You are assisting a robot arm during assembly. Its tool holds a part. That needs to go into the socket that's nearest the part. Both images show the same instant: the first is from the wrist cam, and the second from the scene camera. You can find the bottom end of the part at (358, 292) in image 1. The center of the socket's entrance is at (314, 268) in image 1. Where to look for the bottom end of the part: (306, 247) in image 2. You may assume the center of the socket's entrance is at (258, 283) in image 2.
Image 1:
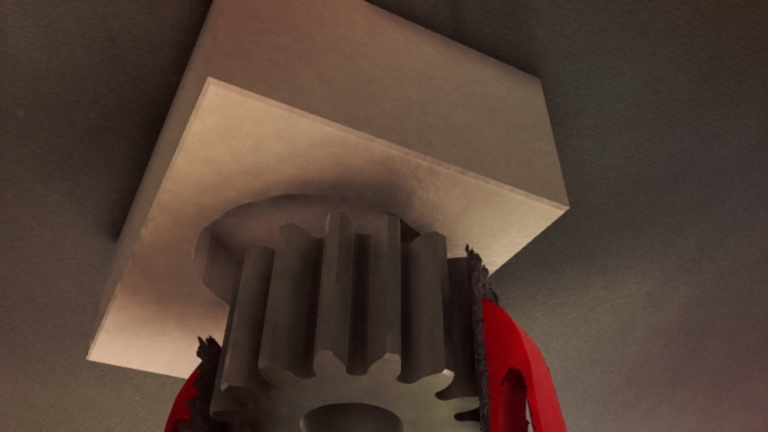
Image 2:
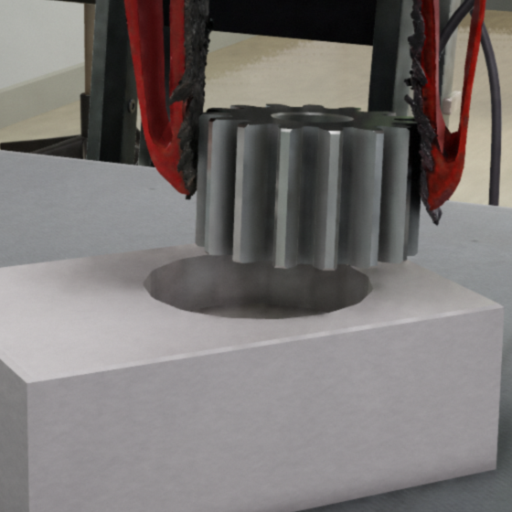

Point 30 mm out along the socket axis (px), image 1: (305, 425)
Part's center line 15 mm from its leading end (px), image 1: (354, 368)
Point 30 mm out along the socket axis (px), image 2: (260, 130)
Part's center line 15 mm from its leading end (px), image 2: (309, 170)
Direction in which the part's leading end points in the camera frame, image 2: [-0.04, 0.99, 0.15]
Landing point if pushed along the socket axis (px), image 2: (305, 286)
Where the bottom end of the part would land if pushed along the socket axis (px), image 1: (358, 256)
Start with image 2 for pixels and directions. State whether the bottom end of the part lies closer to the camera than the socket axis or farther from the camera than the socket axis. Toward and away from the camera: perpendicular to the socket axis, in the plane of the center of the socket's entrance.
Closer
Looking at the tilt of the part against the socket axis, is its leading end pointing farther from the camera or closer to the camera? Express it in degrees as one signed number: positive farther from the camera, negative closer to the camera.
-5
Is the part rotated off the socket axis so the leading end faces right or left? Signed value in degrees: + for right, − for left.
-1
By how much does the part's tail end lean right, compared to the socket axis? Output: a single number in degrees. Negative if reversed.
1
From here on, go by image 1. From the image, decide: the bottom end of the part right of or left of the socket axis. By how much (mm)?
8.1 mm right
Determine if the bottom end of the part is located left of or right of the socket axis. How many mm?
8.1 mm right
